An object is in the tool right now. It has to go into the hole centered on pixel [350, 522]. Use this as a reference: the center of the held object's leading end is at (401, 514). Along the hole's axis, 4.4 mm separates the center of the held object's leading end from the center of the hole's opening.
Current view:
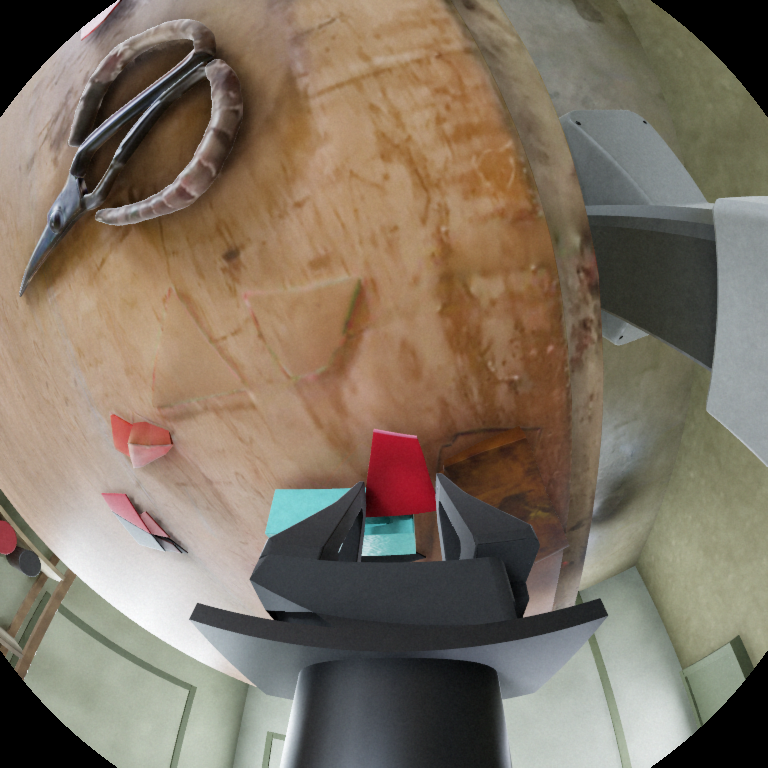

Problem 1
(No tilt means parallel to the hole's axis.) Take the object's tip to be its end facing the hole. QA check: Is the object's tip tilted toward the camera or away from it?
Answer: The tip is tilted 21° toward the camera.
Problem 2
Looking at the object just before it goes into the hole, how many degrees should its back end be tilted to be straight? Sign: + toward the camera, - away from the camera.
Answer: +21°
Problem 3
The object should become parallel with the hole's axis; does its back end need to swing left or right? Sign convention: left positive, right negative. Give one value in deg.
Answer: 5
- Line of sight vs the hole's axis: 29 deg
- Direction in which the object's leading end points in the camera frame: [0.11, 0.95, 0.28]
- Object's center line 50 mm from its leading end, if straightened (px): (392, 458)
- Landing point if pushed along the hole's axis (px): (402, 518)
